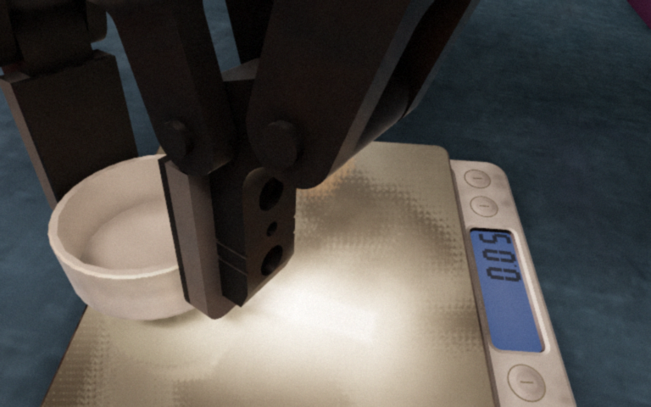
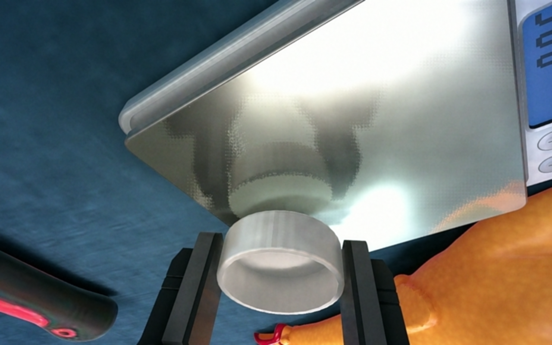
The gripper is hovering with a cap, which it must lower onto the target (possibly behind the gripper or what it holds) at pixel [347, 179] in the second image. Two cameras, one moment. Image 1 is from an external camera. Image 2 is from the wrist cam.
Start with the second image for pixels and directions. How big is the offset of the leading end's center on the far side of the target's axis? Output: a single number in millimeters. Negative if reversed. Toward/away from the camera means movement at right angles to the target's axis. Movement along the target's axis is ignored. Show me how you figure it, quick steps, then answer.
The second image: leading end at (282, 245), target at (347, 179)
The first image: leading end at (163, 253), target at (292, 251)
Let g be the gap along the axis, d the offset away from the second image's camera, and s the offset to the right in the second image
s ≈ -24.0 mm
In the second image it looks 18.5 mm out along the axis: 0.77 g + 0.64 d + 0.09 s = 18.5
In the first image it looks 0.4 mm out along the axis: 0.58 g - 0.7 d - 0.42 s = 0.4
Solving: g = 9.1 mm, d = 21.4 mm
Answer: 21.4

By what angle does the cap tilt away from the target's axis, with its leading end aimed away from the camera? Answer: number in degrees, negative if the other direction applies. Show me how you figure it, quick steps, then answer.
Leading end at (282, 245)
10 mm back along its center line: (280, 270)
If it were straight, that would be at (283, 272)
The difference has a component of 1.5 px toward the camera
At about 1.4 px/mm, that's 1.5 / 1.4 = 1.1 mm
Its back end leans asin(1.1 / 10) = 6° that way, so its leading end points away from the camera
Answer: 6

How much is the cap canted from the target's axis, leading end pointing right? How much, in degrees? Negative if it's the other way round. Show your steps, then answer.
Leading end at (282, 245)
10 mm back along its center line: (280, 270)
If it were straight, that would be at (283, 272)
The difference has a component of 2.1 px left
At about 2.98 px/mm, that's 2.1 / 2.98 = 0.7 mm
Its back end leans asin(0.7 / 10) = 4° that way, so its leading end points right
Answer: 4

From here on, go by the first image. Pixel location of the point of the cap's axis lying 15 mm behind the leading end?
(148, 207)

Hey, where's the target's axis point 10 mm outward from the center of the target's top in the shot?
(291, 228)

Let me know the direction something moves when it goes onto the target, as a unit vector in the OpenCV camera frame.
[-0.04, 0.66, 0.75]

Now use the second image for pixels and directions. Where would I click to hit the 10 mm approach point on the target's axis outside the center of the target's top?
(352, 204)

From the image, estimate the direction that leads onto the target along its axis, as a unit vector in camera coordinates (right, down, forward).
[-0.01, -0.74, 0.68]

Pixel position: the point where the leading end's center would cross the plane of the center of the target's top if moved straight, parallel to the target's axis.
(281, 223)

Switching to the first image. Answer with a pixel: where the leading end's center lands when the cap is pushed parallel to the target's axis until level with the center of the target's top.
(171, 274)

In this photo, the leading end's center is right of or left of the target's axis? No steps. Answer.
left
